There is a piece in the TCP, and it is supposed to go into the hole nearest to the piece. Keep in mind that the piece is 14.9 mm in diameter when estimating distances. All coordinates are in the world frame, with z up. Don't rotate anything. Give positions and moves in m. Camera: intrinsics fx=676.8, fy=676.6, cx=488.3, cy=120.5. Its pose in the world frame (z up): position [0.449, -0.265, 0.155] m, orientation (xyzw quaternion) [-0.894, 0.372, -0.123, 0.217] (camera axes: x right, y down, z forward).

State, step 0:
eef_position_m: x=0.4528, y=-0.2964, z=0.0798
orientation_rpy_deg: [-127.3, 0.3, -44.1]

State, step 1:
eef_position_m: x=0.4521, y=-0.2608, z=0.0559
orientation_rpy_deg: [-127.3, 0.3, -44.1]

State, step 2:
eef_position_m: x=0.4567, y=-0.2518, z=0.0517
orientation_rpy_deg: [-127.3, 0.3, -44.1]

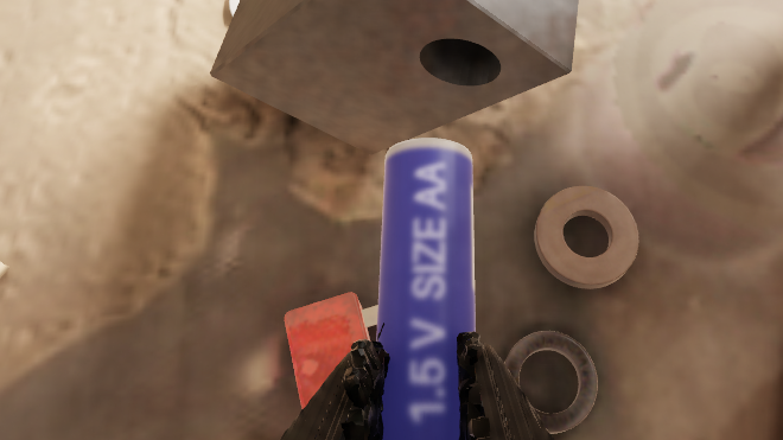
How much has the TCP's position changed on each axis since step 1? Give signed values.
x=0.0046, y=0.0090, z=-0.0042
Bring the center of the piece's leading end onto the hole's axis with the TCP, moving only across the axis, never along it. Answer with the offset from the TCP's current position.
x=0.0013, y=-0.0019, z=-0.0020
